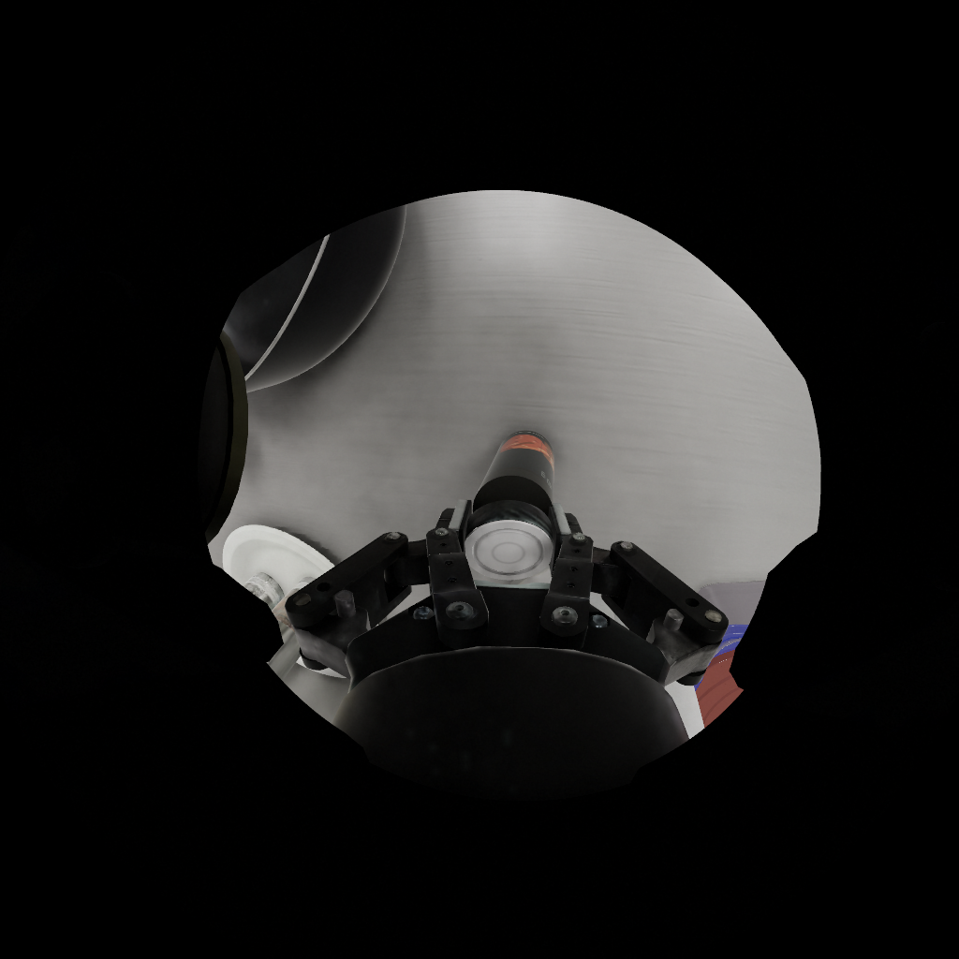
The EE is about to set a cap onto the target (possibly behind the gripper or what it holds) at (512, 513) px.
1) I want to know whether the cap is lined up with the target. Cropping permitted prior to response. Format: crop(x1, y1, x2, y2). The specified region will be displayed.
crop(410, 460, 600, 650)
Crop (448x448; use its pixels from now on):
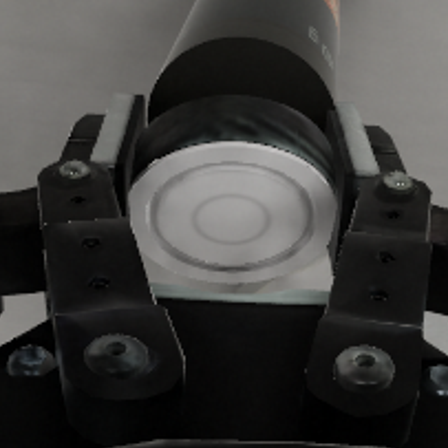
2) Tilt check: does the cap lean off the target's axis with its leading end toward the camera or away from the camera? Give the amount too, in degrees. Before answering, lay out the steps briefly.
Leading end at (232, 171)
10 mm back along its center line: (231, 209)
If it were straight, that would be at (225, 197)
The difference has a component of 11.2 px away from the camera
At about 4.44 px/mm, that's 11.2 / 4.44 = 2.5 mm
Its tail end leans asin(2.5 / 10) = 14° that way, so its leading end points toward the camera
=> 14 degrees toward
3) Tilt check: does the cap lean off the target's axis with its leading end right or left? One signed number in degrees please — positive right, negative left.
-9
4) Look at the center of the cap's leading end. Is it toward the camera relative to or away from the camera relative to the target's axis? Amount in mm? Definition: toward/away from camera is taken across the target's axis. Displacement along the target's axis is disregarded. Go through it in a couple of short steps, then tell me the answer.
Leading end at (232, 171), target at (241, 126)
Gap along the axis ≈ 12.2 mm
Pushed straight on, it lands at (239, 141)
Its miss has a component of 15.1 px away from the camera
Scale that way ≈ 4.21 px/mm
Offset = 15.1 / 4.21 = 3.6 mm
=> 3.6 mm away
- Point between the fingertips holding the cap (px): (231, 136)
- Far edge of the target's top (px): (222, 205)
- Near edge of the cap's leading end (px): (255, 96)
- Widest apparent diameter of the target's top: 193 px
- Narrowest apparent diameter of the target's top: 170 px
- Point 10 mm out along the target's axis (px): (235, 149)
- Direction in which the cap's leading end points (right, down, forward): [0.07, -0.62, 0.78]
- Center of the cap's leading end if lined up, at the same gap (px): (234, 155)
